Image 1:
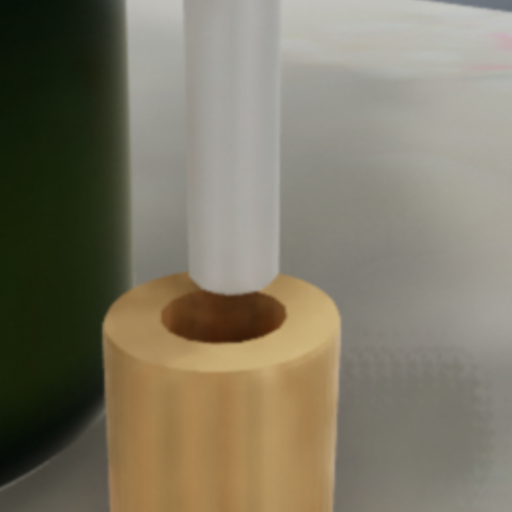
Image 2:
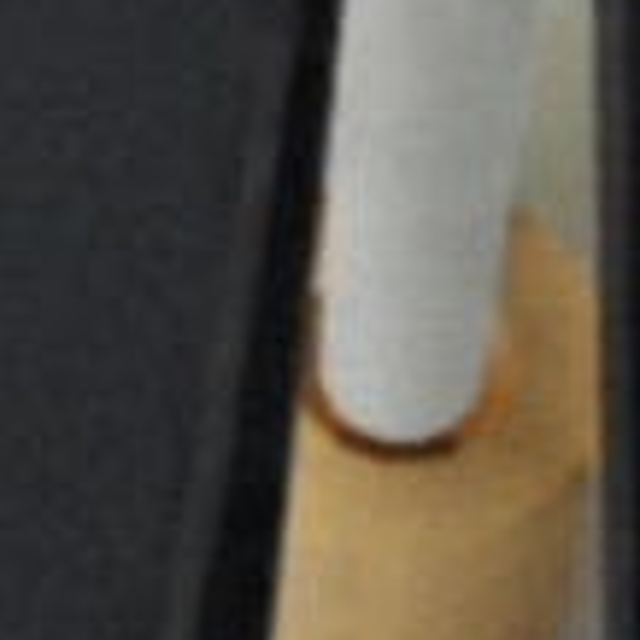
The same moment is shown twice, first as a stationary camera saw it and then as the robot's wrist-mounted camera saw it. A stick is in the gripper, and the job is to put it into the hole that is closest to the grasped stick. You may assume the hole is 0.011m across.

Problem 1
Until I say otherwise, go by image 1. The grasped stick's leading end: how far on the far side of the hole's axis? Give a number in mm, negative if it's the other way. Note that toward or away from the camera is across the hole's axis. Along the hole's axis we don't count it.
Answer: +2

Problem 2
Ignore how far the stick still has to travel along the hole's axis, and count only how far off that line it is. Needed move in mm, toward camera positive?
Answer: 2 mm
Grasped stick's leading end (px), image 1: (233, 278)
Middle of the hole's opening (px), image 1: (224, 314)
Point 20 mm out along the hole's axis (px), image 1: (224, 94)
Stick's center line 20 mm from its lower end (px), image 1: (232, 58)
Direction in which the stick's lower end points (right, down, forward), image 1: [-0.05, 0.95, 0.31]
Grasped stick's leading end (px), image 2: (400, 372)
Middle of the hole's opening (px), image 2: (402, 358)
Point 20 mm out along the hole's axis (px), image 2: (414, 194)
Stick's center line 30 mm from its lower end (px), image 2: (427, 113)
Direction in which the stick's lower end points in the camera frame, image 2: [-0.03, 0.44, 0.90]
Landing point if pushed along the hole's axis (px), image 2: (399, 392)
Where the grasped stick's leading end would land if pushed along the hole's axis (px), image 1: (233, 305)

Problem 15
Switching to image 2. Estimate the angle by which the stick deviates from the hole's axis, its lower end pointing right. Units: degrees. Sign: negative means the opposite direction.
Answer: -0.6
